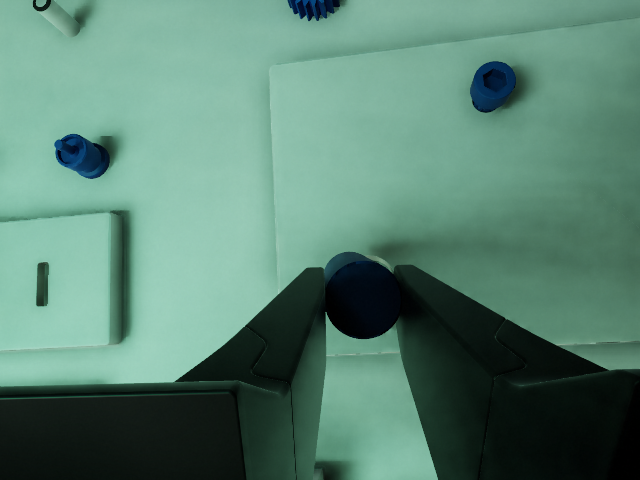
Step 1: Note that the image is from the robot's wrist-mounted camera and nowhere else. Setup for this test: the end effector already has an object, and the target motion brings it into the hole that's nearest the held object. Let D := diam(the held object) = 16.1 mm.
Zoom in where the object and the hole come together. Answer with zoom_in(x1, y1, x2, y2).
zoom_in(270, 160, 430, 320)
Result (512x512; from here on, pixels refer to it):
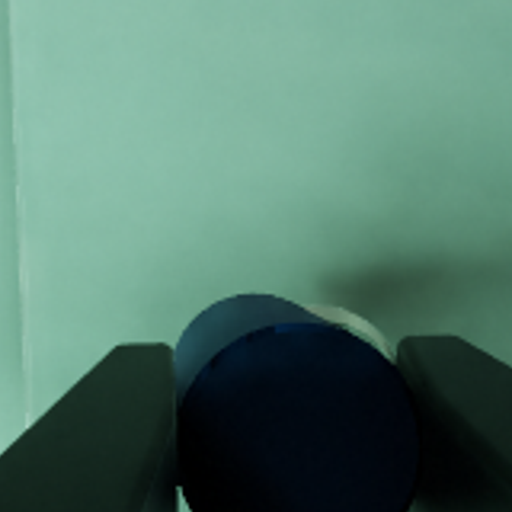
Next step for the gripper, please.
Tilt the object's upper end 8 deg to the left and 9 deg toward the top of the picture, pivoting on its bottom. Move the object 5 mm to the right. Then slide it straight in.
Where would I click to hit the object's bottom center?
[254, 377]
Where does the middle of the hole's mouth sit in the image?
[318, 387]
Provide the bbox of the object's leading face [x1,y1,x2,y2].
[169, 293, 338, 462]
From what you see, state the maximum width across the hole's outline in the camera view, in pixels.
163
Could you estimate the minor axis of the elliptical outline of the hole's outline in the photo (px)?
160
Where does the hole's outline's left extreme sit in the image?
[236, 387]
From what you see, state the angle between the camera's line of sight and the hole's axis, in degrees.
5
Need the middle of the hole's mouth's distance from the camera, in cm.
16.4 cm
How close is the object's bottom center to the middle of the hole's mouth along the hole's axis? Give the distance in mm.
Unclear when looking along the axis: probably 5 to 22 mm. A side view would help.
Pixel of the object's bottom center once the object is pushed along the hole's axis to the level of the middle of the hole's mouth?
[266, 387]
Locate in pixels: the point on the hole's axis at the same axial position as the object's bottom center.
[311, 377]
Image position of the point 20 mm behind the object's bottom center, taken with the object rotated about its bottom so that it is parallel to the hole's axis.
[233, 360]
